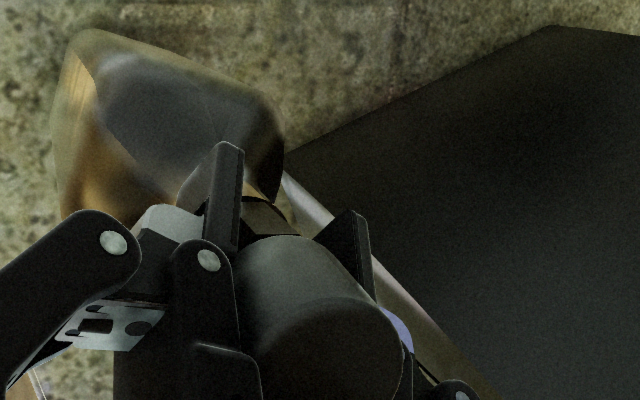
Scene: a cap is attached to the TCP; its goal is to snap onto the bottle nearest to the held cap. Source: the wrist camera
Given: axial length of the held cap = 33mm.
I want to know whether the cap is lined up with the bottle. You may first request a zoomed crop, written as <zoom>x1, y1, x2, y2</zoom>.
<zoom>180, 160, 420, 400</zoom>
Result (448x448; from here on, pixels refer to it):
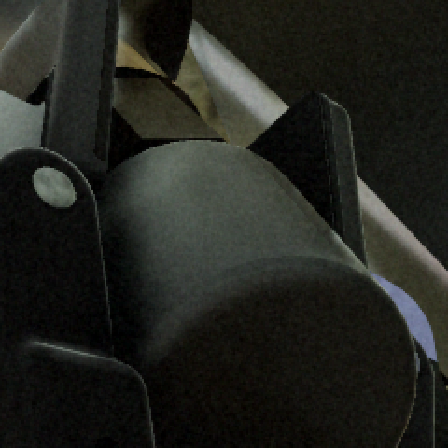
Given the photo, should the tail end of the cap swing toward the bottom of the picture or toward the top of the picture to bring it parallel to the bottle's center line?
up
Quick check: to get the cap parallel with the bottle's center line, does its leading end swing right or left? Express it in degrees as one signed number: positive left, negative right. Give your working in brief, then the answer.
Leading end at (181, 258)
30 mm back along its center line: (264, 396)
If it were straight, that would be at (280, 383)
The difference has a component of 16.8 px left
At about 9.84 px/mm, that's 16.8 / 9.84 = 1.7 mm
Its tail end leans asin(1.7 / 30) = 3° that way, so its leading end points right
Answer: 3
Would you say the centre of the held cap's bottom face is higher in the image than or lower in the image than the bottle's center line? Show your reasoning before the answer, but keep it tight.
Leading end at (181, 258), bottle at (173, 233)
Gap along the axis ≈ 1.9 mm
Pushed straight on, it lands at (176, 252)
Its miss has a component of 19.1 px toward the bottom of the picture
Scale that way ≈ 7.77 px/mm
Offset = 19.1 / 7.77 = 2.5 mm
Answer: lower
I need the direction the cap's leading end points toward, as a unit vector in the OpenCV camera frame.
[-0.32, -0.31, 0.89]
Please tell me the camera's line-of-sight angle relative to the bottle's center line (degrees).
30
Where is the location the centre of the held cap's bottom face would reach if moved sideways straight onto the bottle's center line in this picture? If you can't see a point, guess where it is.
(178, 239)
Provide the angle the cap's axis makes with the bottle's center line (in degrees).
4
